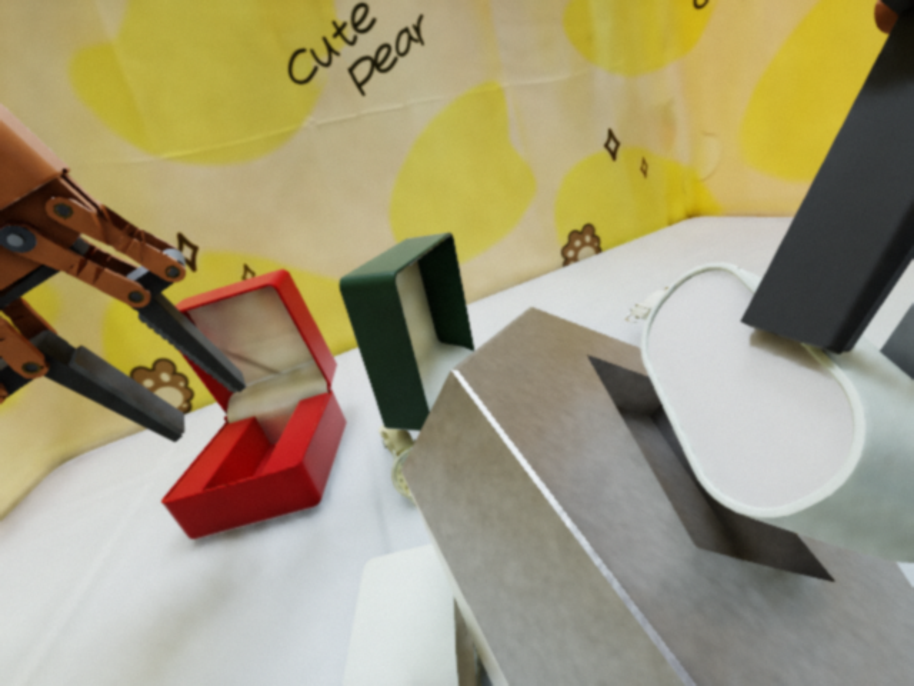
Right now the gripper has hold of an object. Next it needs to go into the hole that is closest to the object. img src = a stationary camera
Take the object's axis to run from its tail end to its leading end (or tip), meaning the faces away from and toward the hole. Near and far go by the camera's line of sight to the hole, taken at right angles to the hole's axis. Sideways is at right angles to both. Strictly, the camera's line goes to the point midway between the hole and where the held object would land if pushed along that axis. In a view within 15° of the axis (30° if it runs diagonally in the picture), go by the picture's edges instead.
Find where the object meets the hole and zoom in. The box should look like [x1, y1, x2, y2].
[400, 196, 890, 686]
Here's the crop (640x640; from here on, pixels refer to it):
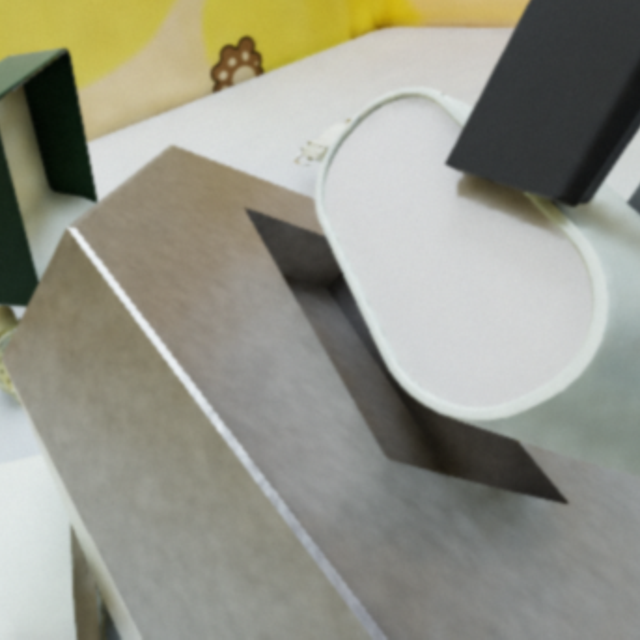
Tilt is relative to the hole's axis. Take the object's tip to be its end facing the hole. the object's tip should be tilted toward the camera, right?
yes
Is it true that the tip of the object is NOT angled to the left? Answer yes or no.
no
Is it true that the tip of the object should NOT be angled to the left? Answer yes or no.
yes
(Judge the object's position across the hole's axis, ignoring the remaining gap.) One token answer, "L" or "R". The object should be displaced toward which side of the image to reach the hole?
L
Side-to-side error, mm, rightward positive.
5.2 mm
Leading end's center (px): (418, 311)
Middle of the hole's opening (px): (370, 322)
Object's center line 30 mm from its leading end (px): (540, 224)
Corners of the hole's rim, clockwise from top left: (242, 206), (361, 249), (571, 506), (387, 460)
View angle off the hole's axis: 67.6°
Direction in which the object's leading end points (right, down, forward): [-0.40, 0.70, 0.59]
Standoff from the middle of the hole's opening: 8.2 mm
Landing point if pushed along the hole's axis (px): (394, 335)
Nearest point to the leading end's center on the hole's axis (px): (393, 298)
